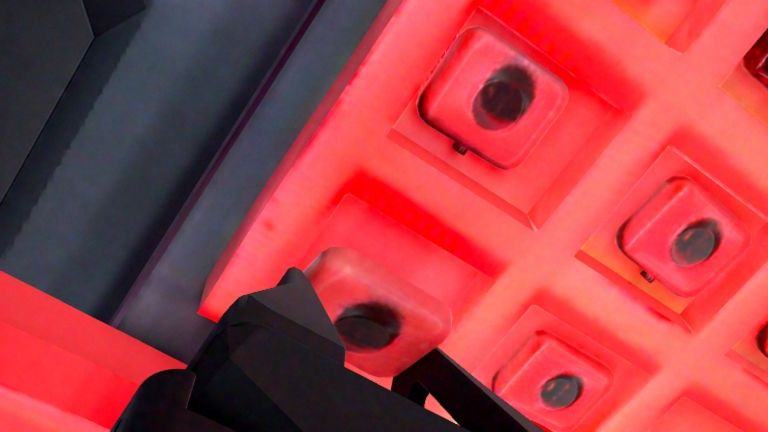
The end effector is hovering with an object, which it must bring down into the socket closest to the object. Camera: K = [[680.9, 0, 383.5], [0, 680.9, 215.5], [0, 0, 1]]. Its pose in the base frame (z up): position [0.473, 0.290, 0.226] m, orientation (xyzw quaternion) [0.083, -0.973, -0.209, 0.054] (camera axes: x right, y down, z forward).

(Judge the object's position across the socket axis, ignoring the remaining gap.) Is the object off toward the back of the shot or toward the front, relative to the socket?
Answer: Toward the front
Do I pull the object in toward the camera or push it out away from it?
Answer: Push it out away from the camera, 19.7 mm.
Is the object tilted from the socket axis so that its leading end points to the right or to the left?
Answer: Right
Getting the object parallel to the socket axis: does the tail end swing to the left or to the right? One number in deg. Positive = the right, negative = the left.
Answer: 13.5
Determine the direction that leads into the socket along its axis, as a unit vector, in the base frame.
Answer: [0.00, 0.00, -1.00]
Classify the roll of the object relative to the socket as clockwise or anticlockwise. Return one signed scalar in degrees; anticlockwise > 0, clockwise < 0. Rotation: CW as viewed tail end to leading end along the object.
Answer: -0.8
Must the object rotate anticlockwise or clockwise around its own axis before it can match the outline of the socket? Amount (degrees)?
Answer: 0.8 degrees anticlockwise
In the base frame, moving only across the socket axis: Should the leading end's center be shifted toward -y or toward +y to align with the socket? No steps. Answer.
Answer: +y
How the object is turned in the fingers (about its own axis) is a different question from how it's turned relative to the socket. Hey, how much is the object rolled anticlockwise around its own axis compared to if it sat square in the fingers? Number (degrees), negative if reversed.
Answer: -1.2
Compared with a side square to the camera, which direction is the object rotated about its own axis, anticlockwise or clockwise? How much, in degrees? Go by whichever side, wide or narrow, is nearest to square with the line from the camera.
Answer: 25.9 degrees clockwise
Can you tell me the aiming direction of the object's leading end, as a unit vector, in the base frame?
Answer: [-0.15, -0.33, -0.93]
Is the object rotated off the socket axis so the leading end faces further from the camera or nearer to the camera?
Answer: Nearer
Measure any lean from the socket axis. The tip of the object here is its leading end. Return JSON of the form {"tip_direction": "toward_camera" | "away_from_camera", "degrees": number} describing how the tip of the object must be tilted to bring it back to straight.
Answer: {"tip_direction": "away_from_camera", "degrees": 16.3}
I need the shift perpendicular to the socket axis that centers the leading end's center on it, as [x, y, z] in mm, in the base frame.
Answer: [-11.4, 17.2, 0.0]
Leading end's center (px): x=365, y=305
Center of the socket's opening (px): x=384, y=290
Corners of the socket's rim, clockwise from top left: x=347, y=190, x=497, y=281, x=416, y=377, x=269, y=300
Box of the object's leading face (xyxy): [272, 234, 462, 364]
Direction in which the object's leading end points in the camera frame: [0.14, -0.66, 0.74]
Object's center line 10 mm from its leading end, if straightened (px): x=367, y=325
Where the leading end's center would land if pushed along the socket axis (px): x=359, y=241
